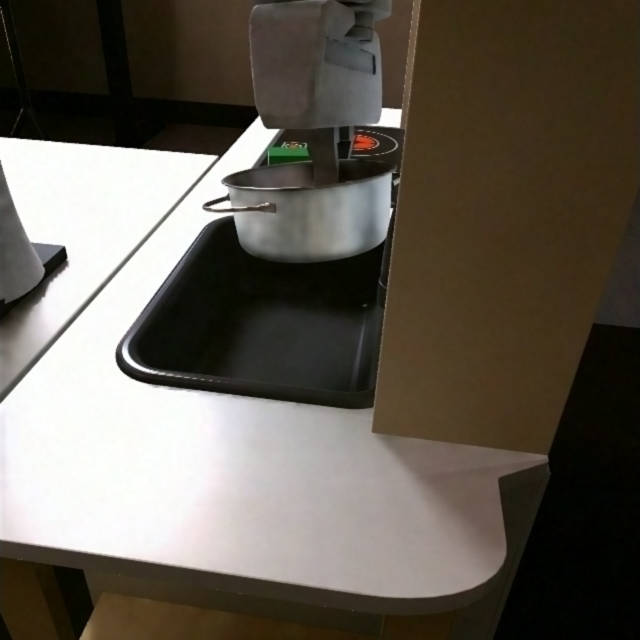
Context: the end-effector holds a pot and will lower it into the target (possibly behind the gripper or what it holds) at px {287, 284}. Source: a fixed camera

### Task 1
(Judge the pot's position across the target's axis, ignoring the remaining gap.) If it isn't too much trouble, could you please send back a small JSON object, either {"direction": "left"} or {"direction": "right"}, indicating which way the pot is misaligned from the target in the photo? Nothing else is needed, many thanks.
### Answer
{"direction": "right"}
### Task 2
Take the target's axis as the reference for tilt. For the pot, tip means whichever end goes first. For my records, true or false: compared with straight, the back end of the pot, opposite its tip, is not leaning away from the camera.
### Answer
False
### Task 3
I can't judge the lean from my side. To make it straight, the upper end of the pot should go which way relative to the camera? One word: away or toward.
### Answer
toward
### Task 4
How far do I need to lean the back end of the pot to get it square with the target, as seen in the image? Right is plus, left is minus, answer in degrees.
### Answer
6.5°
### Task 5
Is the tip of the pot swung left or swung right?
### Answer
It's swung right.
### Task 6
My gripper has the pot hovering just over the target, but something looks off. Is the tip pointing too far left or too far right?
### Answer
Too far right.
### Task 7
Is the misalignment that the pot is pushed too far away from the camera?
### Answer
Yes
